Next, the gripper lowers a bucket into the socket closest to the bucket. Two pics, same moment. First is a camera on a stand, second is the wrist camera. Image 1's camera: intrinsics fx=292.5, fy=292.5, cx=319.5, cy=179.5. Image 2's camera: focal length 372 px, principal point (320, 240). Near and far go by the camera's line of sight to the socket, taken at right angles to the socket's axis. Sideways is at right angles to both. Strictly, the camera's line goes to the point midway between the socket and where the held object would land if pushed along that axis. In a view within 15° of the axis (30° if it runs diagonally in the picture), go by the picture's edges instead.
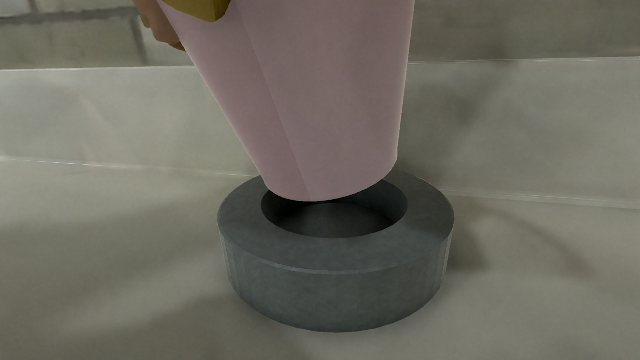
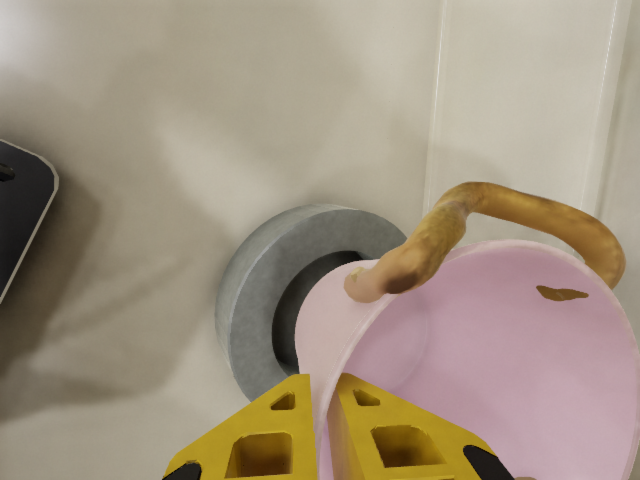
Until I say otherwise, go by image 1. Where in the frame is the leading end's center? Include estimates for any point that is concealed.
(328, 161)

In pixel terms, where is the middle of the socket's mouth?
(333, 197)

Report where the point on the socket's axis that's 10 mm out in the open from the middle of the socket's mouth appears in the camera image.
(333, 180)

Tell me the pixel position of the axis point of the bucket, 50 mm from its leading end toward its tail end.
(307, 61)

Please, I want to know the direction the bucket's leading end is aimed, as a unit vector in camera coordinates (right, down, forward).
[0.20, 0.83, 0.52]

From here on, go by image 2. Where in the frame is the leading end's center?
(364, 330)

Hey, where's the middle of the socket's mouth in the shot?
(340, 321)

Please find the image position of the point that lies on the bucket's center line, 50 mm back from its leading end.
(417, 371)

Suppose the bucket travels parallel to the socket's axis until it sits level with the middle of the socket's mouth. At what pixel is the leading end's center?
(343, 315)

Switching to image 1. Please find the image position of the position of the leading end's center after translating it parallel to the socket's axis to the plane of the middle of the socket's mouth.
(329, 195)

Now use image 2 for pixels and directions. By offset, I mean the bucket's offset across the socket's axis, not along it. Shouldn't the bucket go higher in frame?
No

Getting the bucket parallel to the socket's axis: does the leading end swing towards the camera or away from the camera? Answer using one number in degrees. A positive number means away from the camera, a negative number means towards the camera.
-14

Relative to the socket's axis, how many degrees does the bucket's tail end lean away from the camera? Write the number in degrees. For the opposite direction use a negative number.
-14

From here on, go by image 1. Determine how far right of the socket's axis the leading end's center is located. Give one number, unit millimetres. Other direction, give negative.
-2.2

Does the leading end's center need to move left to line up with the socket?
no
